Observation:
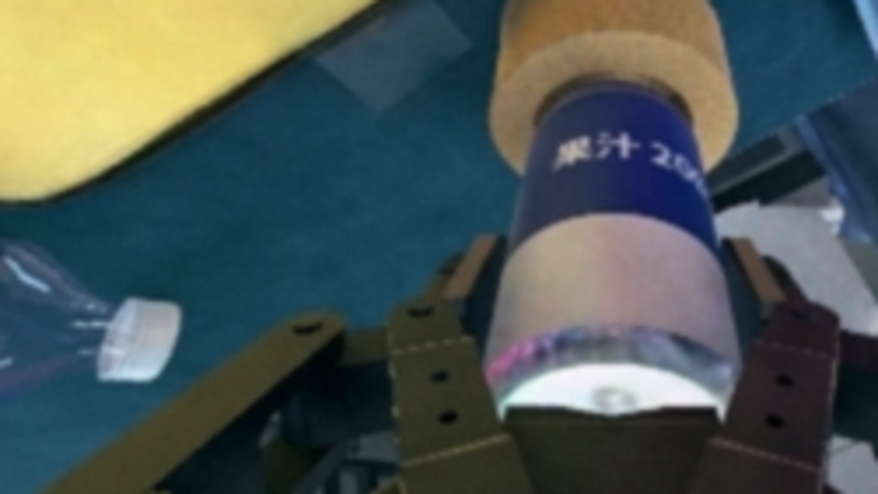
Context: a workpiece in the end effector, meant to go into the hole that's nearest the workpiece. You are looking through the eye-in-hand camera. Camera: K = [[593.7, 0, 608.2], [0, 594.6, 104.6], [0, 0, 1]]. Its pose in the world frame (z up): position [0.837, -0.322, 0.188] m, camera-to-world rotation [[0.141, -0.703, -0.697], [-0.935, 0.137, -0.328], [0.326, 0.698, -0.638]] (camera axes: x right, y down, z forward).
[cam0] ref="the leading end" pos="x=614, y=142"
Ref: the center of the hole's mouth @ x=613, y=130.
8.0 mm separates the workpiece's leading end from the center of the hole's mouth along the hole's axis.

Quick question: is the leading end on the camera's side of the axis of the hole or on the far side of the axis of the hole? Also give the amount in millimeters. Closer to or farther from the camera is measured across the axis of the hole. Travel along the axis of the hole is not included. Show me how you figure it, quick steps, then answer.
Leading end at x=614, y=142, hole at x=613, y=130
Gap along the axis ≈ 8.0 mm
Pushed straight in, it lands at x=613, y=125
Its miss has a component of 5.1 px towards the camera
Scale that way ≈ 1.93 px/mm
Offset = 5.1 / 1.93 = 2.6 mm
Answer: Camera's side, 2.6 mm

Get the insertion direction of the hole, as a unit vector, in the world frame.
[0.00, -0.32, -0.95]

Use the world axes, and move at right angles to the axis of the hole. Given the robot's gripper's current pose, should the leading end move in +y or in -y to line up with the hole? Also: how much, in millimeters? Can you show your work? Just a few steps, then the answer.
Move right ≈ -0.2 mm, along [0.16, -0.93, 0.32]
Move away from the camera ≈ 2.6 mm, along [-0.99, -0.15, 0.05]
y: -0.2 × -0.93 + 2.6 × -0.15 = -0.2 mm
Answer: -y, 0.2 mm

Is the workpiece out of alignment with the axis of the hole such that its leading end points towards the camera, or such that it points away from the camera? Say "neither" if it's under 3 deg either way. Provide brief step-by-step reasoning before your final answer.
If it were straight, the workpiece would be seen about 48° from end-on
It's seen about 36° from end-on
Its rear end leans 48 - 36 = 12° towards the camera, so its leading end points away from the camera
Answer: Away

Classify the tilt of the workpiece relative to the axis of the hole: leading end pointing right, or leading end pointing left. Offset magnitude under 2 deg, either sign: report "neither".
neither
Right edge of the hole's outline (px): x=693, y=129
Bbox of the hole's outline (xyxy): [533, 70, 693, 179]
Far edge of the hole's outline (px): x=614, y=179
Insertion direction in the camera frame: [-0.01, -0.71, 0.71]
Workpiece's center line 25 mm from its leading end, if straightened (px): x=614, y=202
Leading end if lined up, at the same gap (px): x=613, y=147
